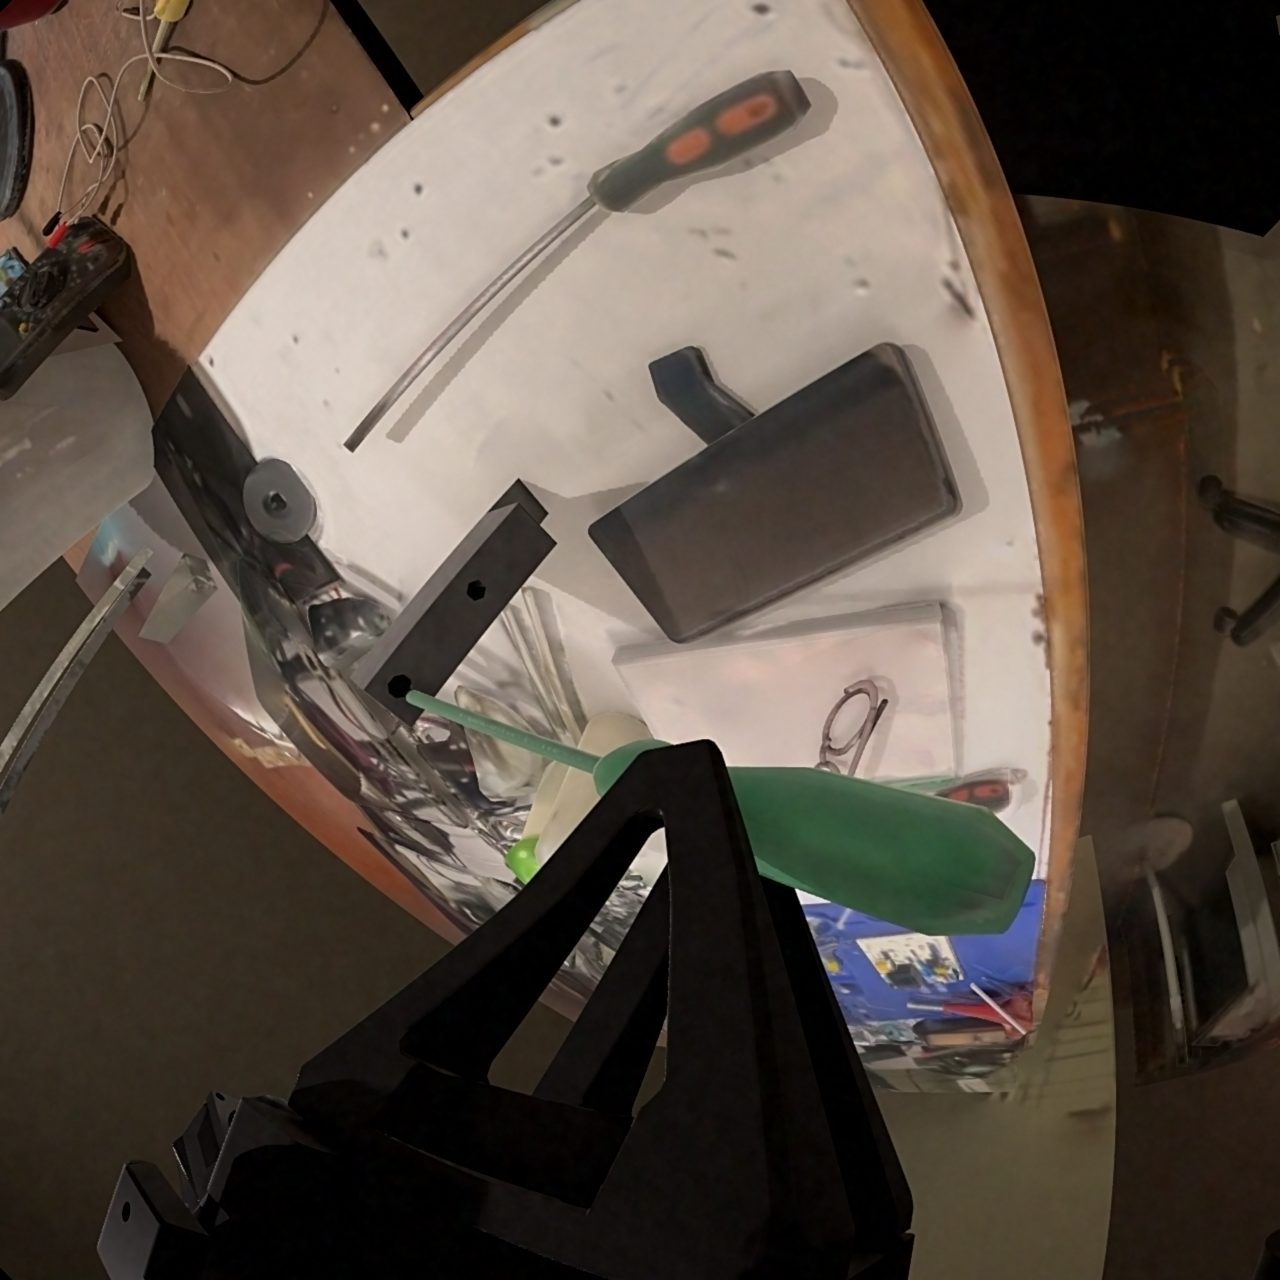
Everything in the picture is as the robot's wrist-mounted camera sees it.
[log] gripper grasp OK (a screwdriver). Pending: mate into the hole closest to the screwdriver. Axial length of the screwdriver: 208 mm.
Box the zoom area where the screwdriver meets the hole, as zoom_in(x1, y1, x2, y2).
zoom_in(340, 640, 440, 740)
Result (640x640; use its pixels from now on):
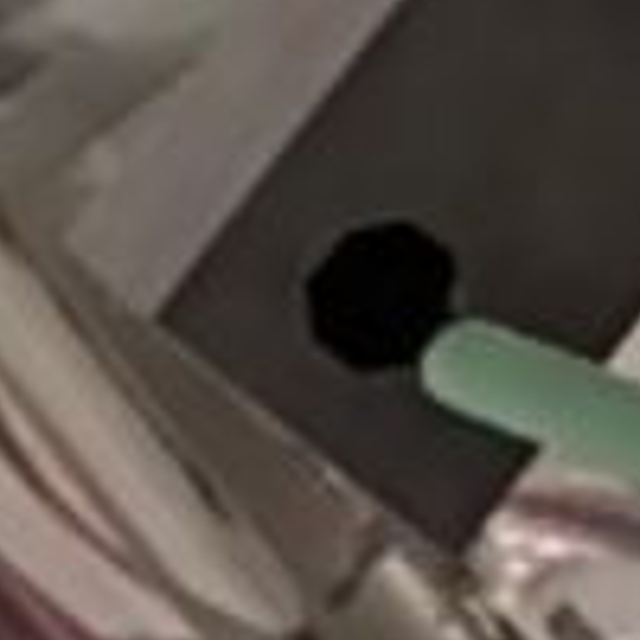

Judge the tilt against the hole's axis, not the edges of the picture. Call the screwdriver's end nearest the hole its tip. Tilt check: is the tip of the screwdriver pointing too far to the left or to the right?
left

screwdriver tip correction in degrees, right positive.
6

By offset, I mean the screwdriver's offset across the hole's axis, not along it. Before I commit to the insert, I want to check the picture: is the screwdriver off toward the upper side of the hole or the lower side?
It's off toward the lower side in the picture.

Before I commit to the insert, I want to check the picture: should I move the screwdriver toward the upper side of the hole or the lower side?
Move it toward the upper side in the picture.

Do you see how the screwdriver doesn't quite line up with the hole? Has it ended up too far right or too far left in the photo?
It's ended up too far right.

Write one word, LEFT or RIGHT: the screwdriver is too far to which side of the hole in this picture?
RIGHT
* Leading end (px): (460, 360)
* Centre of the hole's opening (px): (383, 295)
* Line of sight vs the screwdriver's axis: 22°
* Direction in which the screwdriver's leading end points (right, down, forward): [-0.65, -0.06, 0.75]
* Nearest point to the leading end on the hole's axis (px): (434, 328)
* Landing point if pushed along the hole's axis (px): (408, 325)
